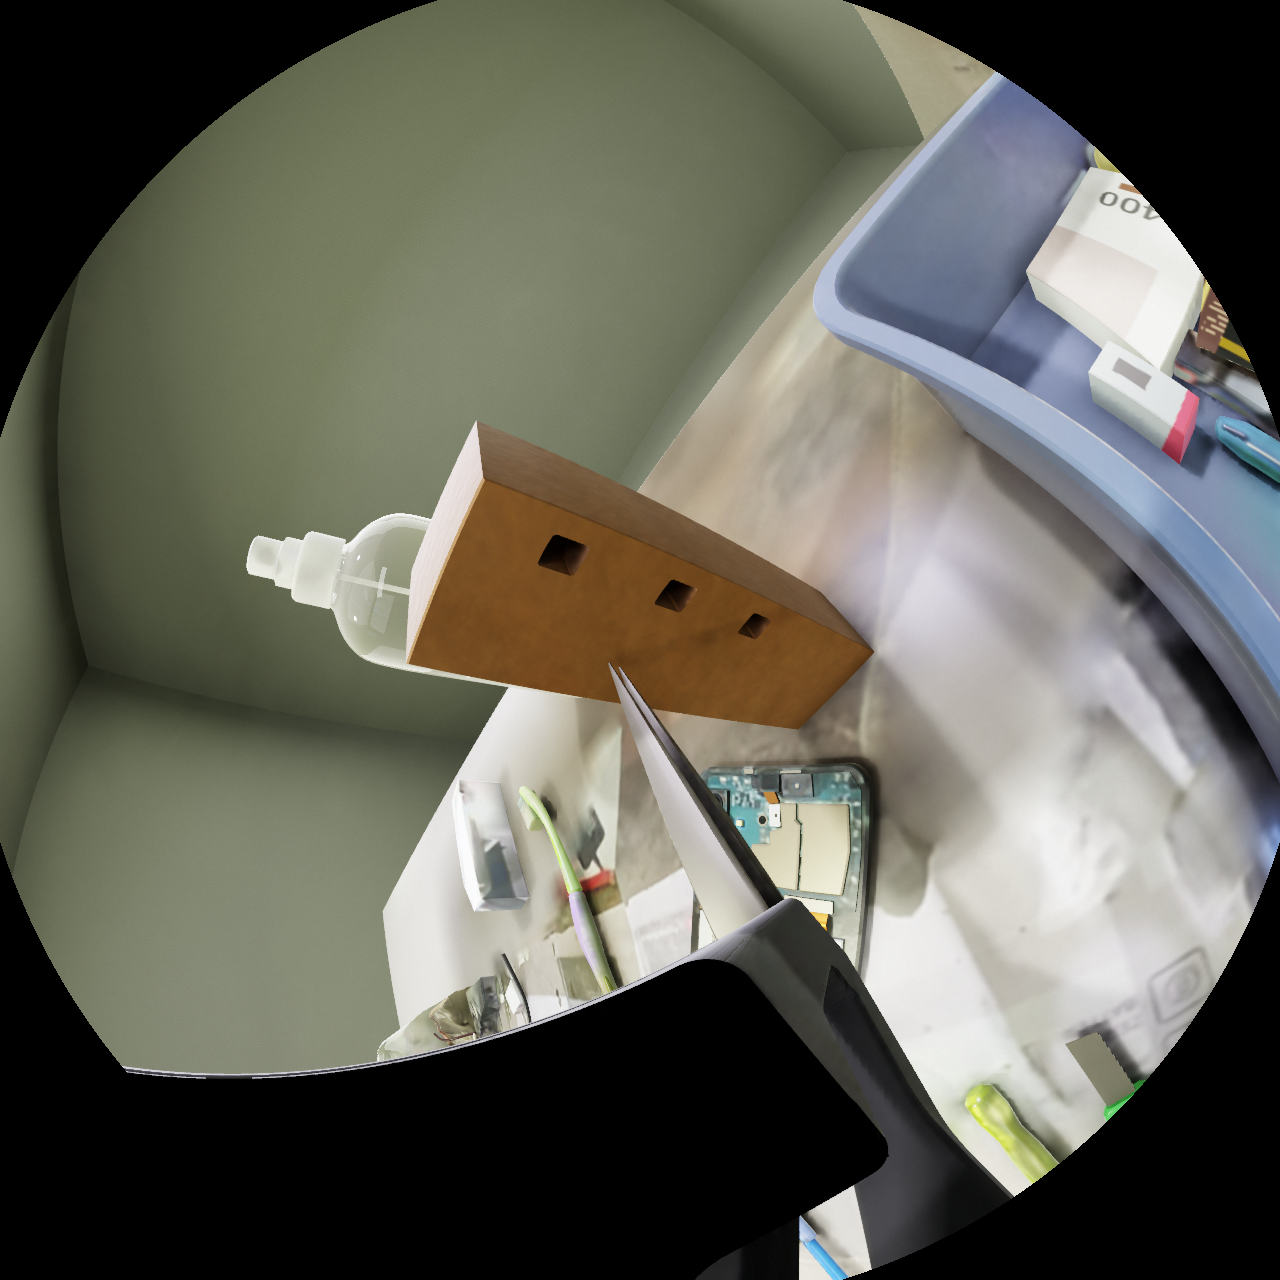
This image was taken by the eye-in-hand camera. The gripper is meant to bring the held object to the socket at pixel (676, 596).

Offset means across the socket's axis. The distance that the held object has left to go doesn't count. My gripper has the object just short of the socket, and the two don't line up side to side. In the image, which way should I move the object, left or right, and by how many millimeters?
Right, 17 mm

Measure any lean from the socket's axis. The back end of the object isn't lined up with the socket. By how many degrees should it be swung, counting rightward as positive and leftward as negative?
-3°

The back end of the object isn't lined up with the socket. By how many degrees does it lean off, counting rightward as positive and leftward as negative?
+3°

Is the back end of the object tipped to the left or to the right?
right

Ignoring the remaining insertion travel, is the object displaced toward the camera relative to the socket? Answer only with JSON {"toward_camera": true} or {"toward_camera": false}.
{"toward_camera": false}

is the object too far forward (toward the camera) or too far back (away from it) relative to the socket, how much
too far back, 9 mm

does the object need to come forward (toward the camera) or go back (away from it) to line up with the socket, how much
forward, 9 mm

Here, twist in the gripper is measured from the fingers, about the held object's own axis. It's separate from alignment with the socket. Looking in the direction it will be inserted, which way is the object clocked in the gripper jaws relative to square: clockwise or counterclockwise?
Counterclockwise

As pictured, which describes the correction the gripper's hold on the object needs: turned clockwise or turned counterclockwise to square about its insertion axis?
It needs to be turned clockwise.

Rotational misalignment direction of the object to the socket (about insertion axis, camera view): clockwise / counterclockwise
clockwise

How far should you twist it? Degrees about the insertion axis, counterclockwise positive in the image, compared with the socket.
+10
